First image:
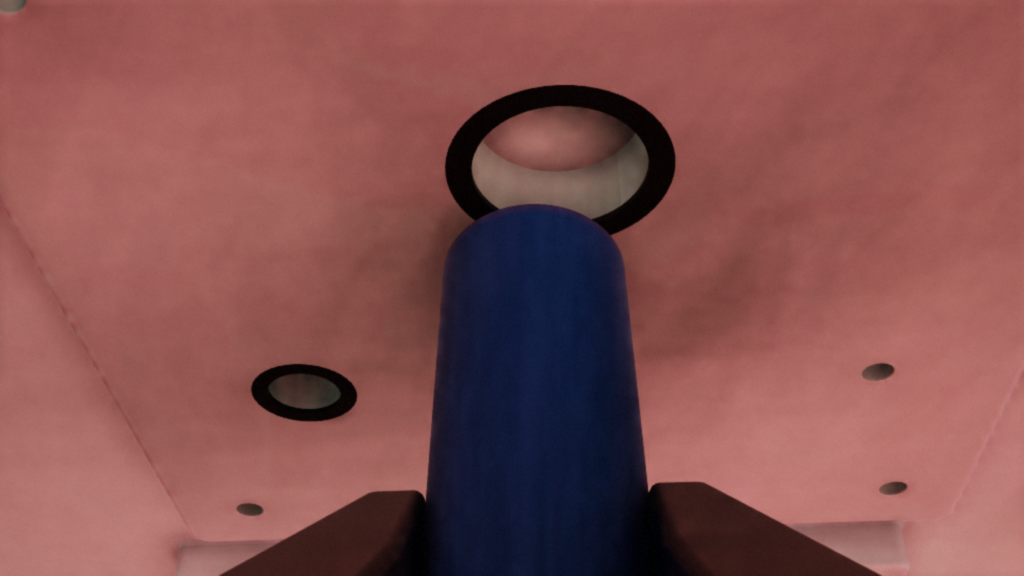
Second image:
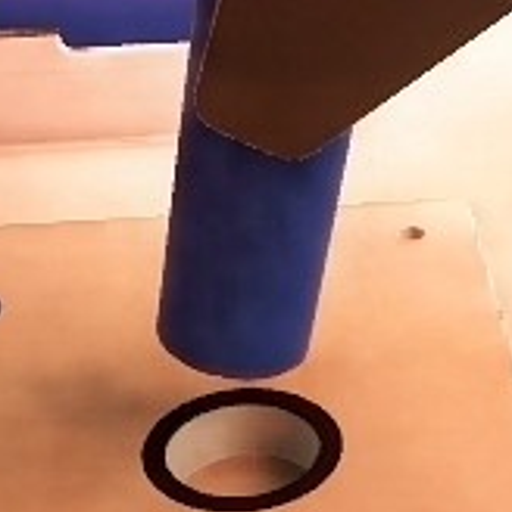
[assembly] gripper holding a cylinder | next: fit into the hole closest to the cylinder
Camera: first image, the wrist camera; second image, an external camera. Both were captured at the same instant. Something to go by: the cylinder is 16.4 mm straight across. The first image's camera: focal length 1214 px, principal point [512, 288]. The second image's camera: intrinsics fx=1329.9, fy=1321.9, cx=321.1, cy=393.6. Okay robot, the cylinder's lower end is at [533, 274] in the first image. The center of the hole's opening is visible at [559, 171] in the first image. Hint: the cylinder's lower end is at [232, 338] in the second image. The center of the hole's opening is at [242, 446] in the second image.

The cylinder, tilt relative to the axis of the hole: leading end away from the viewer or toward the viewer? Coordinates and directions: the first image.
away
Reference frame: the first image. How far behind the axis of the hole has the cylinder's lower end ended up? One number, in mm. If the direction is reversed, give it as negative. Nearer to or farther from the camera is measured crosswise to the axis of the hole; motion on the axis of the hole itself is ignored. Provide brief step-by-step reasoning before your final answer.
The first image: leading end at [533, 274], hole at [559, 171]
The second image: leading end at [232, 338], hole at [242, 446]
Let g be the gap along the axis, d the offset away from the first image's camera, and s the offset to the right in the first image
s ≈ -2.8 mm
In the first image it looks 9.1 mm out along the axis: 0.73 g + 0.69 d + 0.01 s = 9.1
In the second image it looks 0.1 mm across the axis (right is positive): -1.0 d - 0.06 s = 0.1
Solving: g = 12.4 mm, d = 0.1 mm
Answer: 0.1
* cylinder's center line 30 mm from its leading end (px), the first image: [537, 540]
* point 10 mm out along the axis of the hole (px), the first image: [563, 250]
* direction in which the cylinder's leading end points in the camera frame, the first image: [0.00, -0.64, 0.77]
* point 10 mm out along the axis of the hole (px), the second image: [235, 372]
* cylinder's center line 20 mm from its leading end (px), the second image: [259, 170]
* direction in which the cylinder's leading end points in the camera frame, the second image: [-0.17, 0.80, 0.57]
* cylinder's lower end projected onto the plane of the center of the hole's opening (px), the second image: [241, 431]
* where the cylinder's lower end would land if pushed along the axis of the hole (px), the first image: [531, 172]
